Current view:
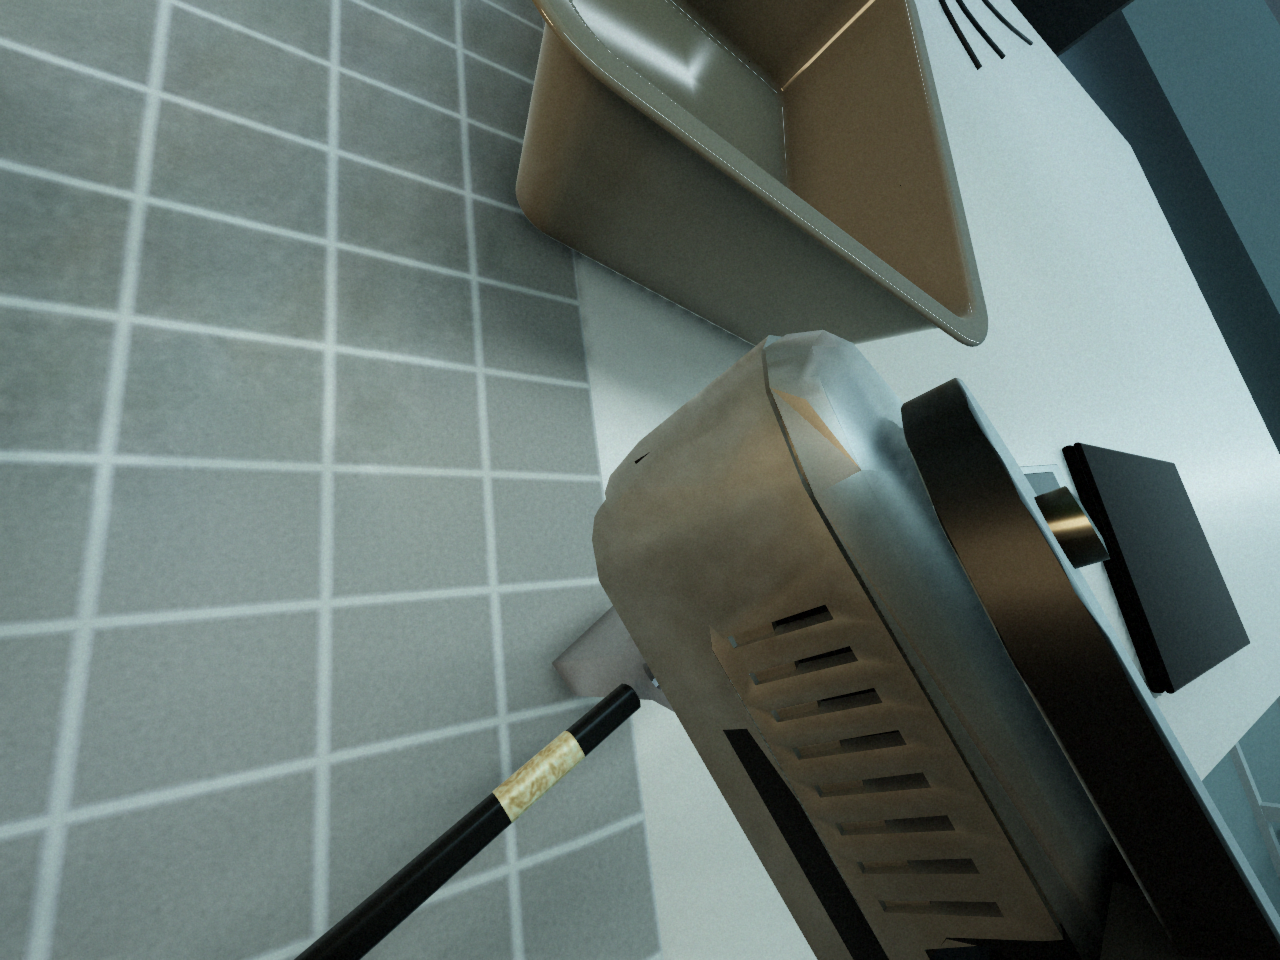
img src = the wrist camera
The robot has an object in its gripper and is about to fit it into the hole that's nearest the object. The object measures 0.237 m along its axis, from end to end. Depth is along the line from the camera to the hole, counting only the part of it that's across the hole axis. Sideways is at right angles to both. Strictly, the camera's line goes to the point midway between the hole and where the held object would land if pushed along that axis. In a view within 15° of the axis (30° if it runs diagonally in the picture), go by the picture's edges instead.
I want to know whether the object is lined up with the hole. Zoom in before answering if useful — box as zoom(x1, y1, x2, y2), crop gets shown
zoom(550, 600, 730, 780)
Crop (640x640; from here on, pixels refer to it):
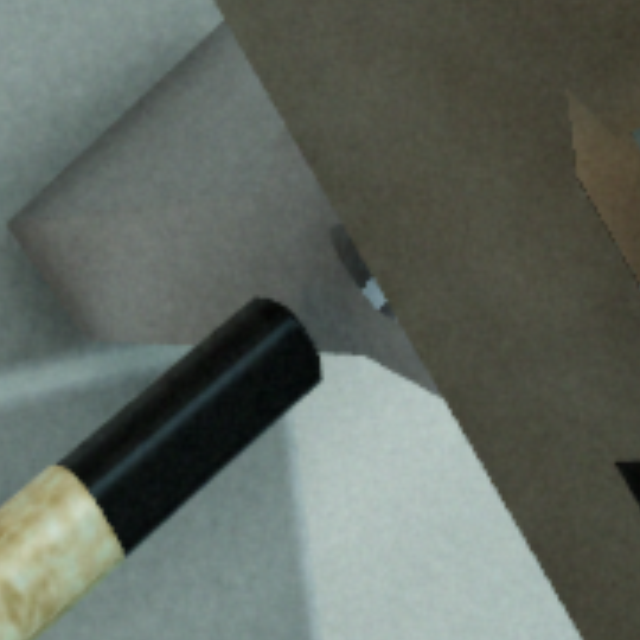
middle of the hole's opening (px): (389, 275)
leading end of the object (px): (293, 333)
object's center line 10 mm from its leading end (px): (188, 424)
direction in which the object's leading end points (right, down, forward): [0.73, -0.44, 0.51]
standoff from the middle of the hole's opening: 4 mm
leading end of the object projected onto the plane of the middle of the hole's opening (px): (329, 292)
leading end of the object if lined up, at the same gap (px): (352, 318)
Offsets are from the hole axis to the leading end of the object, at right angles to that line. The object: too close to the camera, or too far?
Too far
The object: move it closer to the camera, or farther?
Closer
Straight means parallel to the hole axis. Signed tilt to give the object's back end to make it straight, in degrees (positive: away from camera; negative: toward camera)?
-5°
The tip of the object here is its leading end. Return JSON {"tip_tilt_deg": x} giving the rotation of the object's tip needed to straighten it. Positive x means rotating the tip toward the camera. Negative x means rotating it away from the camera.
{"tip_tilt_deg": -5}
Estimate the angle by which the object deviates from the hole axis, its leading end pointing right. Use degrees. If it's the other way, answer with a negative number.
7
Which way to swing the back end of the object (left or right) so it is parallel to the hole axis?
right
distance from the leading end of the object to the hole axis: 9 mm
